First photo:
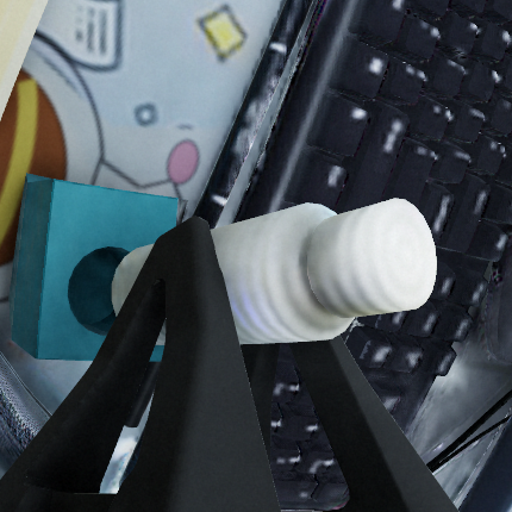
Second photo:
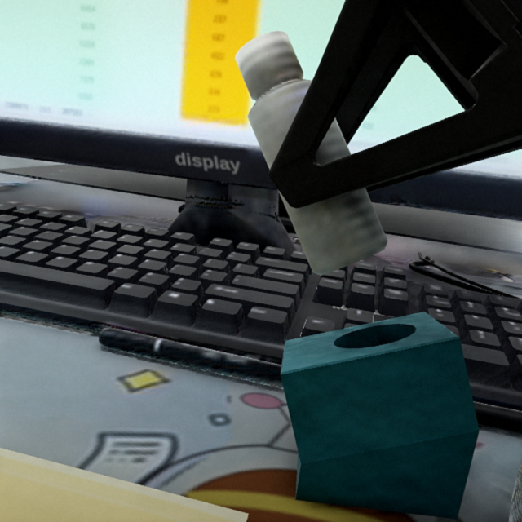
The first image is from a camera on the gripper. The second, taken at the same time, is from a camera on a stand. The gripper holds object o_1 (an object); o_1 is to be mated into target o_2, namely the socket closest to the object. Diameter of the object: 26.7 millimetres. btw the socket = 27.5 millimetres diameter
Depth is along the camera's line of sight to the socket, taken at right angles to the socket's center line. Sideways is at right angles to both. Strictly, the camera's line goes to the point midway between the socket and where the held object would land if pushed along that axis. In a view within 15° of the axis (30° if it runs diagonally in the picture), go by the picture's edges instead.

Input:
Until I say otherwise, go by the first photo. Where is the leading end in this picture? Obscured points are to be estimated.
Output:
[152, 295]
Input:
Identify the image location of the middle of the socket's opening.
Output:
[111, 291]
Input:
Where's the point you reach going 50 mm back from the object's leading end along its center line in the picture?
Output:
[287, 276]
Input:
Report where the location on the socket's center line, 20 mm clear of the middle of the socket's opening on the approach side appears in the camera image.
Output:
[140, 299]
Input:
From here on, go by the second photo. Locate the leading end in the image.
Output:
[352, 262]
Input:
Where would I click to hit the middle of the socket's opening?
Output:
[374, 335]
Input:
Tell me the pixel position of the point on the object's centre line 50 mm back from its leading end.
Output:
[294, 125]
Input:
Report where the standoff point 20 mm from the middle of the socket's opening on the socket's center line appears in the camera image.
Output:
[361, 277]
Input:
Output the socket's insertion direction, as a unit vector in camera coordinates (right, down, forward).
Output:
[0.22, 0.97, 0.06]
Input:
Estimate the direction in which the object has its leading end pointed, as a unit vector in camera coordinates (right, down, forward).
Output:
[0.38, 0.92, -0.03]
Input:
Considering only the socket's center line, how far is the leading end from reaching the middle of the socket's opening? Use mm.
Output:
25.7 mm
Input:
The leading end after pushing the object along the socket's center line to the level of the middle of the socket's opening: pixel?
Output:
[368, 336]
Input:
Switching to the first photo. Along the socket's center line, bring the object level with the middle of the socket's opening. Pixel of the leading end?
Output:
[113, 285]
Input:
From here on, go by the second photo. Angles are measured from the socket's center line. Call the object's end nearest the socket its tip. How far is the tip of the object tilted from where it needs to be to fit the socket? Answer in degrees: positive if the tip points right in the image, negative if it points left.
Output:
+10.4°
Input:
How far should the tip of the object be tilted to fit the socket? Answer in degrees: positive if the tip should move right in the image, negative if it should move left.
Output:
-10.4°
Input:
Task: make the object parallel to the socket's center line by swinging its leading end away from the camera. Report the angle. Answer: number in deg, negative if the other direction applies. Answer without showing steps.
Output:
3.5
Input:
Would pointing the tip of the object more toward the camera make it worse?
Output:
Yes
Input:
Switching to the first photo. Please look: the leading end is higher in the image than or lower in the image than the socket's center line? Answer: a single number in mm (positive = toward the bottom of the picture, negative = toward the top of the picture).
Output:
-2.0
